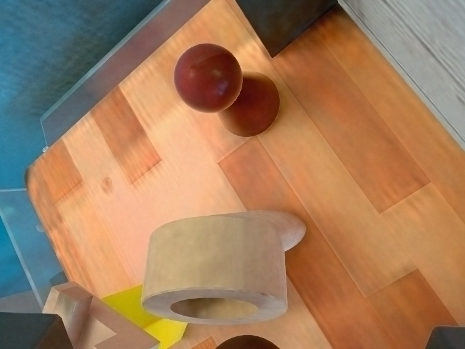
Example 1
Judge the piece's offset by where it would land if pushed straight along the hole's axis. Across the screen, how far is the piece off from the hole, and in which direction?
15.1 mm to the right
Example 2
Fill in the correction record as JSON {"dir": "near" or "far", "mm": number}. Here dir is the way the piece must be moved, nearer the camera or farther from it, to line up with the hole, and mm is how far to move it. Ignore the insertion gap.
{"dir": "far", "mm": 5.1}
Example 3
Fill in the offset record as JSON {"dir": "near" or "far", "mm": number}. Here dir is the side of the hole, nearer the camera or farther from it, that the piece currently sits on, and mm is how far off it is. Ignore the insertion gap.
{"dir": "near", "mm": 5.1}
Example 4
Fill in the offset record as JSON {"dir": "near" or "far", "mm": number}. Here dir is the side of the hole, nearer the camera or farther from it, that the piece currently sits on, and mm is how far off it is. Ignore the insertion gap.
{"dir": "near", "mm": 5.1}
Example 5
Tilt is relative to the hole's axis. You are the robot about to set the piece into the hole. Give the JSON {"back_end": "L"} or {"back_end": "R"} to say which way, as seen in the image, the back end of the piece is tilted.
{"back_end": "L"}
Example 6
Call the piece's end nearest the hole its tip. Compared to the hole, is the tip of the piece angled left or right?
Right.
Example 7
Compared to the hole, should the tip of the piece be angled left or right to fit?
Left.
